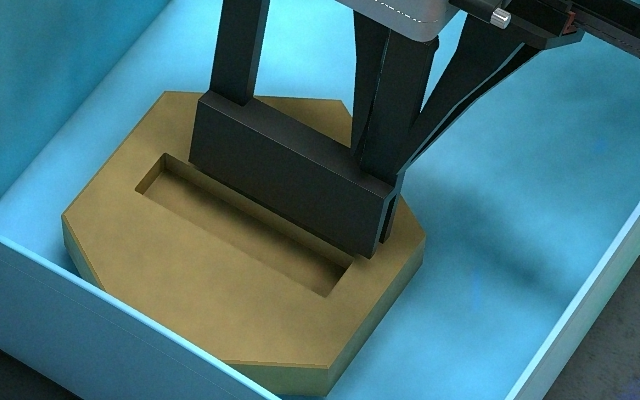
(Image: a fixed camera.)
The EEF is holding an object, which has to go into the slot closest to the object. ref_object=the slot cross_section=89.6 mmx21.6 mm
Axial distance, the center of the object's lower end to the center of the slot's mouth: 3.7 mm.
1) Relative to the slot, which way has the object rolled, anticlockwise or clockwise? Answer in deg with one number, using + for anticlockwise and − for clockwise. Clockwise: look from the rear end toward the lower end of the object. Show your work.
Across its lower end, its midline runs from x=198, y=151 to x=379, y=249
Matched to the slot, that would run from x=198, y=150 to x=379, y=249
So it's rolled about 1° anticlockwise
So: 1
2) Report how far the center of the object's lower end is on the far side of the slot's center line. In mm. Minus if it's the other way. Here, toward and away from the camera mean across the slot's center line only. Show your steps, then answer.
Lower end at x=287, y=199, slot at x=243, y=223
Gap along the axis ≈ 3.7 mm
Pushed straight in, it lands at x=287, y=204
Its miss has a component of 20.2 px further from the camera
Scale that way ≈ 2.16 px/mm
Offset = 20.2 / 2.16 = 9.4 mm
So: 9.4
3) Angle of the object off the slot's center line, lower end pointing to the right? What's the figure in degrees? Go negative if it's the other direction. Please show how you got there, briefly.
Lower end at x=287, y=199
50 mm back along its center line: x=306, y=107
If it were straight, that would be at x=290, y=127
The difference has a component of 15.8 px to the right
At about 2.67 px/mm, that's 15.8 / 2.67 = 5.9 mm
Its rear end leans asin(5.9 / 50) = 7° that way, so its lower end points to the left
So: -7
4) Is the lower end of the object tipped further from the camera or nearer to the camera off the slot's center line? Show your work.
Lower end at x=287, y=199
50 mm back along its center line: x=306, y=107
If it were straight, that would be at x=290, y=127
The difference has a component of 22.5 px further from the camera
At about 2.2 px/mm, that's 22.5 / 2.2 = 10.2 mm
Its rear end leans asin(10.2 / 50) = 12° that way, so its lower end points nearer to the camera
So: Nearer
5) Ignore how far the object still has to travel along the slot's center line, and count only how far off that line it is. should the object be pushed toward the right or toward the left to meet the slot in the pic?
toward the left
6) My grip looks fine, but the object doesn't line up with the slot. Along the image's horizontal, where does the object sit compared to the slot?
To the right of it.
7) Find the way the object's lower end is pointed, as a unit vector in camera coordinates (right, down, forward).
[-0.15, 0.69, 0.71]
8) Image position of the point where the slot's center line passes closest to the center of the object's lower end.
x=243, y=218
